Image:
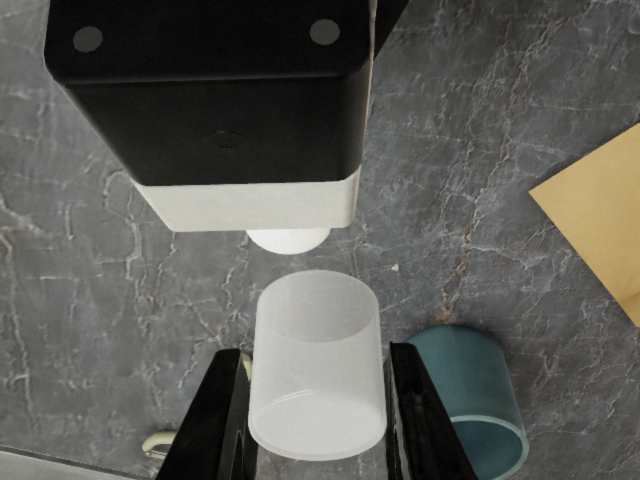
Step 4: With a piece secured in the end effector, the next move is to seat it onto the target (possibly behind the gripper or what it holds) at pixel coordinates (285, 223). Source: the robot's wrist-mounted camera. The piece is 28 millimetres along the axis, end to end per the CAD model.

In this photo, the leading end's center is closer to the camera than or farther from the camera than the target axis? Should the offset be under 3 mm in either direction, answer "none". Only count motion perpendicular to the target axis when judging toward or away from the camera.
none
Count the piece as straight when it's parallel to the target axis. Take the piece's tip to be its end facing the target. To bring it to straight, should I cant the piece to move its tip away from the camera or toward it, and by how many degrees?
Tip away from the camera, 7.9°
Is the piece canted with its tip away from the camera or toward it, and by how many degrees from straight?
Tip toward the camera, 7.9°
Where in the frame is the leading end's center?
(317,309)
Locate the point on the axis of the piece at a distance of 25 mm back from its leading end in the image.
(317,417)
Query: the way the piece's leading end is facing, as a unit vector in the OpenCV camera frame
[0.00, -0.72, 0.69]
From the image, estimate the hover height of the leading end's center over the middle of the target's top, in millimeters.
30.2 mm
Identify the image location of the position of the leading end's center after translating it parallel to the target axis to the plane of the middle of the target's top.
(318,223)
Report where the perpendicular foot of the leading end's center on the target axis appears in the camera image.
(278,309)
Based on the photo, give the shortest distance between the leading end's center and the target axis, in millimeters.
8.3 mm
